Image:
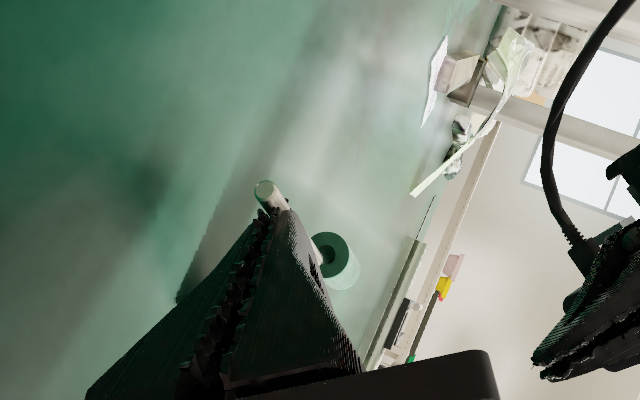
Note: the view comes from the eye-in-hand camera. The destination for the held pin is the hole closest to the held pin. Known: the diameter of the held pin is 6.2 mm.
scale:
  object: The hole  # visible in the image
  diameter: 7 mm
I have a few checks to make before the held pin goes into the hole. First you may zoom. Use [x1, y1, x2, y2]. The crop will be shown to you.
[260, 220, 360, 320]
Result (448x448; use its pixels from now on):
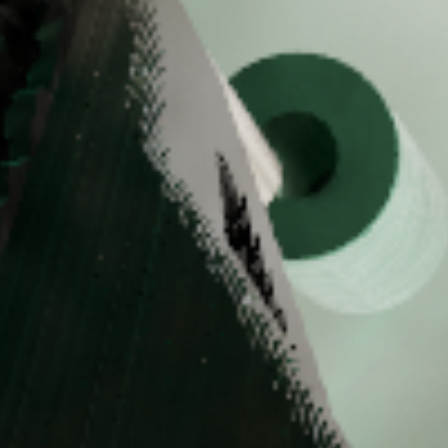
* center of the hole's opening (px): (294, 155)
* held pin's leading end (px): (242, 179)
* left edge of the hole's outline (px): (250, 156)
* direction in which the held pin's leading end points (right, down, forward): [0.22, 0.41, 0.88]
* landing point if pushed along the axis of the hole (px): (258, 194)
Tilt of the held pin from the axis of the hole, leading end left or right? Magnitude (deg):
Hard to tell from this view: probably between 14° left and 47° right. I'd look again from closer, or from another side.
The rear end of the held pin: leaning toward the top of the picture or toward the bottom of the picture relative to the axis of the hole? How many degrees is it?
Hard to tell from this view: somewhere between 45° up and 16° down. I'd look again from closer, or from another side.
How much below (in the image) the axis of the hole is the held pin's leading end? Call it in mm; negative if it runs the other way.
3
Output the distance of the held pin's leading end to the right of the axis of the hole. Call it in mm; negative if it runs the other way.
-3
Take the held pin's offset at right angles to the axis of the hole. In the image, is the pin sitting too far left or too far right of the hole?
Left
